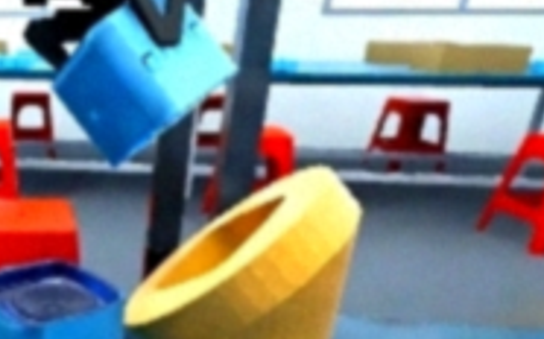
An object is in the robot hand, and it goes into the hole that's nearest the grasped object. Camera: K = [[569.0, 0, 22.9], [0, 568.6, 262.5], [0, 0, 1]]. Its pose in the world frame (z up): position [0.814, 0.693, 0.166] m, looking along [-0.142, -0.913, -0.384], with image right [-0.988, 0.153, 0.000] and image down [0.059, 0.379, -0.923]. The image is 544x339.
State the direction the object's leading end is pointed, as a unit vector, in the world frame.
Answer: [-0.56, 0.39, -0.73]
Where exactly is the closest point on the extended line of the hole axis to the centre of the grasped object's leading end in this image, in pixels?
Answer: (138, 151)
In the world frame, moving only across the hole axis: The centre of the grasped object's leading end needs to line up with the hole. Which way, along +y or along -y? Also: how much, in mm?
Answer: Can't tell exactly from this view: probably between 18.0 mm -y and 12.0 mm +y. A closer look or another angle would help.
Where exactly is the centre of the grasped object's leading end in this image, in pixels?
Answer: (173, 122)
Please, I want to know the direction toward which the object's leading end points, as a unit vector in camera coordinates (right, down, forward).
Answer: [0.61, 0.79, 0.01]
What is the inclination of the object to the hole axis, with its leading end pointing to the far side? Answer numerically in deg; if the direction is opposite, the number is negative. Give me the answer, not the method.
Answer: -2
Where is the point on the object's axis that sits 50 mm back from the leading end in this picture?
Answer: (122, 56)
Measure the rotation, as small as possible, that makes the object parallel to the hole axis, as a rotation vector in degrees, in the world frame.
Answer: [0, 2, 1]
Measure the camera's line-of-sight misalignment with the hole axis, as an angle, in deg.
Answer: 78°
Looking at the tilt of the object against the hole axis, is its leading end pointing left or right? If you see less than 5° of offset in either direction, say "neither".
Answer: neither
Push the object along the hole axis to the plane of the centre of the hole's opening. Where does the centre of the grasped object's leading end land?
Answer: (250, 215)
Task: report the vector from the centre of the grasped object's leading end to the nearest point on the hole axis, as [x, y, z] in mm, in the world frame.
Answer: [22.0, 4.4, -16.0]
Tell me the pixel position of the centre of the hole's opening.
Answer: (216, 245)
